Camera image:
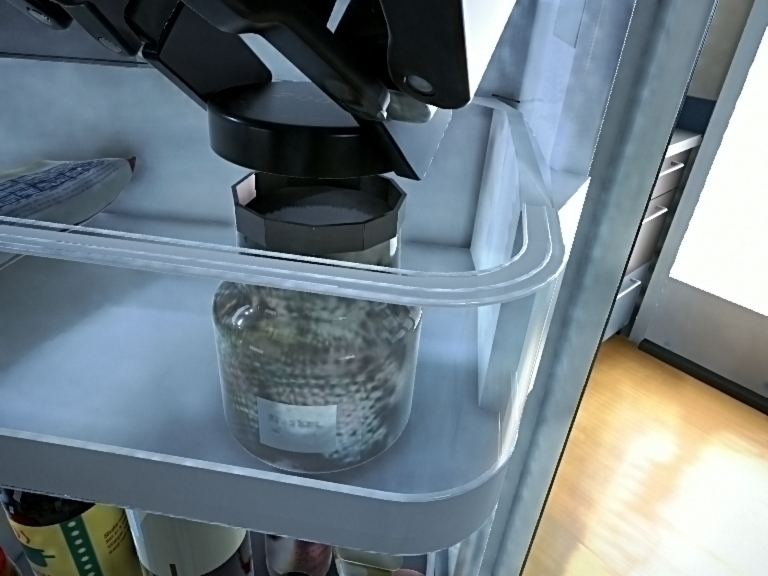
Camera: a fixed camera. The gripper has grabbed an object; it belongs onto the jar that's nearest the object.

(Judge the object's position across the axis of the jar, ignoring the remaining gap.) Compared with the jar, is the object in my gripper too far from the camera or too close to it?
It's too close to the camera.
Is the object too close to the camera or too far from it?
Too close
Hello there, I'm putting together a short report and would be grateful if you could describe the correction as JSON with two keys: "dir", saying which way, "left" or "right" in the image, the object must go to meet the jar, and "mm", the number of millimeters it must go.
{"dir": "right", "mm": 0.7}
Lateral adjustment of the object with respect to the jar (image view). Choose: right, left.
Right
